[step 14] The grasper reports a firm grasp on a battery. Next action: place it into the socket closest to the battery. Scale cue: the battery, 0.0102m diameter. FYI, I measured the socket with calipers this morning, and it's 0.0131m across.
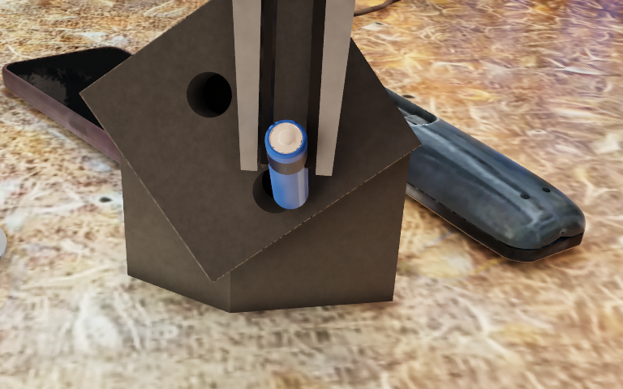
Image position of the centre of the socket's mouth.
[275, 191]
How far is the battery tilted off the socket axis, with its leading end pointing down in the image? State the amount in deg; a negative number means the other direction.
26
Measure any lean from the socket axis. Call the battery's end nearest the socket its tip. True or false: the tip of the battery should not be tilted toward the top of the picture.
False
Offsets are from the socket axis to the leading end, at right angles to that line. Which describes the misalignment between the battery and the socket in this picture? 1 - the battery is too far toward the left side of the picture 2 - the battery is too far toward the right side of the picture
2
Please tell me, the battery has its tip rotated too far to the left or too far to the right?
Too far to the left.
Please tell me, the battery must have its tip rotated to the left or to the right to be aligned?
To the right.
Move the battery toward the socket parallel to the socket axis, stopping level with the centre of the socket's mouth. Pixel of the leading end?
[291, 192]
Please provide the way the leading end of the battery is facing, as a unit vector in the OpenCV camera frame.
[0.00, 0.31, 0.95]
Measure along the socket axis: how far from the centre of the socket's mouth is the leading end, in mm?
Unclear from nearly end-on: probably 0 to 11 mm. A look from the side would settle it.
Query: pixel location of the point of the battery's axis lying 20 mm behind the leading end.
[288, 169]
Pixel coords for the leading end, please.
[290, 193]
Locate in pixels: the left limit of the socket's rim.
[252, 190]
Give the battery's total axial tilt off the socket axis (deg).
26
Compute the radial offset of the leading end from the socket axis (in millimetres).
4.8
